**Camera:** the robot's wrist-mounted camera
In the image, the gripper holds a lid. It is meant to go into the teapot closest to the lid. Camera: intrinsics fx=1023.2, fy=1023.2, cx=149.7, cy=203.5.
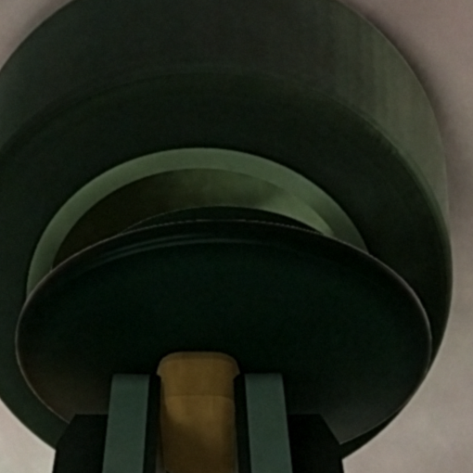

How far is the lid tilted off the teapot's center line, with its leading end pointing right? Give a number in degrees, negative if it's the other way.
0
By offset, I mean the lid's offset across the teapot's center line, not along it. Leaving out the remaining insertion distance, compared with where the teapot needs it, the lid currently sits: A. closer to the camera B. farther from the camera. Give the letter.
A
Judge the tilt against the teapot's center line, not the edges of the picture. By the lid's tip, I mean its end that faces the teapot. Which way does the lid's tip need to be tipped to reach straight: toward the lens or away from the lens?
Away from the lens, by 24°.
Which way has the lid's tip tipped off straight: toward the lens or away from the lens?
Toward the lens, by 24°.
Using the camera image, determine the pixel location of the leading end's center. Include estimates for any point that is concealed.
(220, 294)
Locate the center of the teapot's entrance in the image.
(200, 311)
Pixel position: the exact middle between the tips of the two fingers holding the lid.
(197, 455)
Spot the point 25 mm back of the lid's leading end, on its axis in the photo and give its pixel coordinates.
(221, 438)
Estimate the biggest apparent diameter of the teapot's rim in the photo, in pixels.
311 px
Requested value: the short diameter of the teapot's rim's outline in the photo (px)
268 px
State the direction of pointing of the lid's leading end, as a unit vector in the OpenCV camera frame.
[0.04, -0.75, 0.66]
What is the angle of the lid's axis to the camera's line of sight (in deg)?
53°
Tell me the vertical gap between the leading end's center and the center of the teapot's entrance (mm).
11 mm
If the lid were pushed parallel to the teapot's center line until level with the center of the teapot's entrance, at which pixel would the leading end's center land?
(220, 259)
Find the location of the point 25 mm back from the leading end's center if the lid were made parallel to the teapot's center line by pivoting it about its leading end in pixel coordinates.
(221, 387)
